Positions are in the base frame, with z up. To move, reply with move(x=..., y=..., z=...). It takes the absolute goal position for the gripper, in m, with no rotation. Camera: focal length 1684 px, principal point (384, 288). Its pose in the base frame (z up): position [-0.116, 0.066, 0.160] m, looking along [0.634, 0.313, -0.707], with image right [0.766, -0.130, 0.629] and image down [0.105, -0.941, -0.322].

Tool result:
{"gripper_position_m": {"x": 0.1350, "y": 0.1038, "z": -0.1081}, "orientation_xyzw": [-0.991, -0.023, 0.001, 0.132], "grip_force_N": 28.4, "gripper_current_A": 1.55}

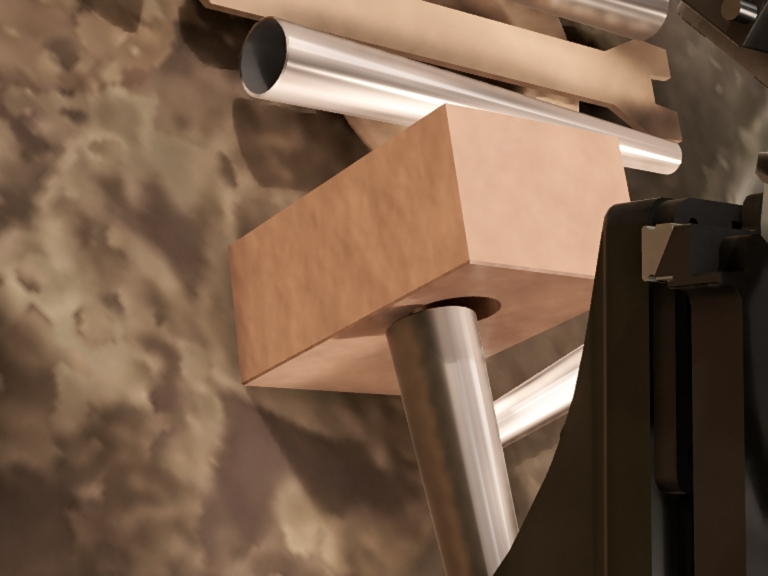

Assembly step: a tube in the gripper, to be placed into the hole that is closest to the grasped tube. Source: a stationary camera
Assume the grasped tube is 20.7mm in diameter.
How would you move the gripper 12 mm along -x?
move(x=0.1230, y=0.1038, z=-0.1081)

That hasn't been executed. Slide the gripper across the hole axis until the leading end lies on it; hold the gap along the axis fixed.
move(x=0.1388, y=0.1038, z=-0.1040)
